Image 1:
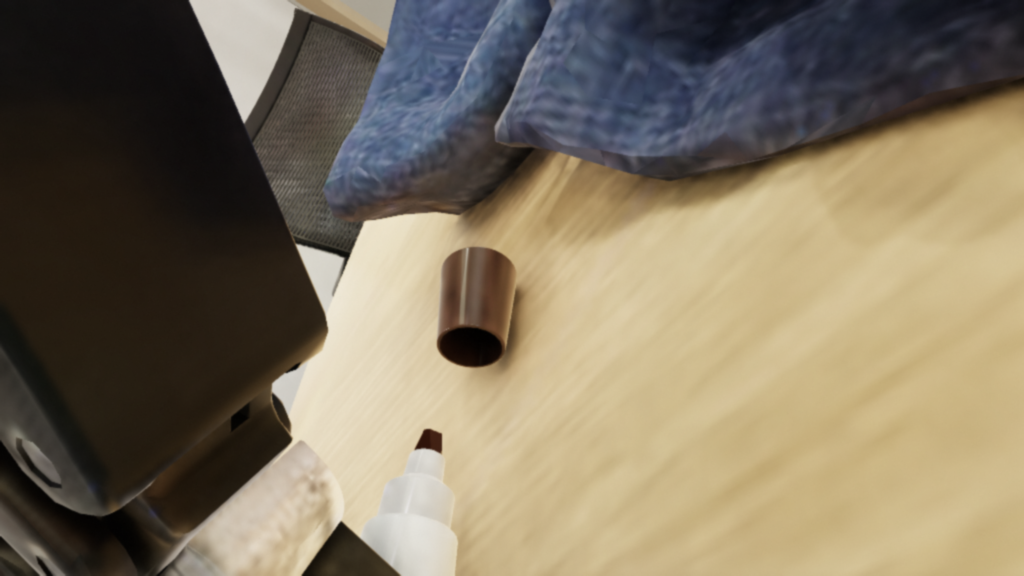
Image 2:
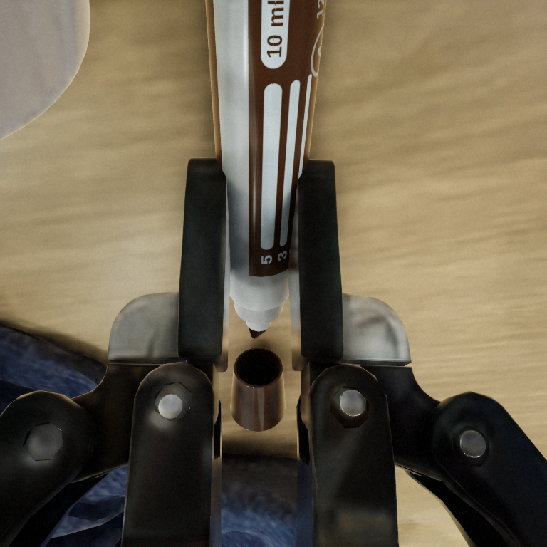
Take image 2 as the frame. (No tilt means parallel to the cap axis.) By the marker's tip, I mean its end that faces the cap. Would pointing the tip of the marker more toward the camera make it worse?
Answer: No
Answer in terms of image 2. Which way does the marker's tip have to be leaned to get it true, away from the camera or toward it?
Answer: Toward
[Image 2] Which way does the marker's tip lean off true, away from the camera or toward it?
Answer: Away
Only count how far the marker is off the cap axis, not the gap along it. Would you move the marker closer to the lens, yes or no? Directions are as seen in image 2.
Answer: No
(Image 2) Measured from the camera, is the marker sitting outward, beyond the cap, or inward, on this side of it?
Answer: Inward
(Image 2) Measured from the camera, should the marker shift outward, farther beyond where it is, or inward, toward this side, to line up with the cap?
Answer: Outward
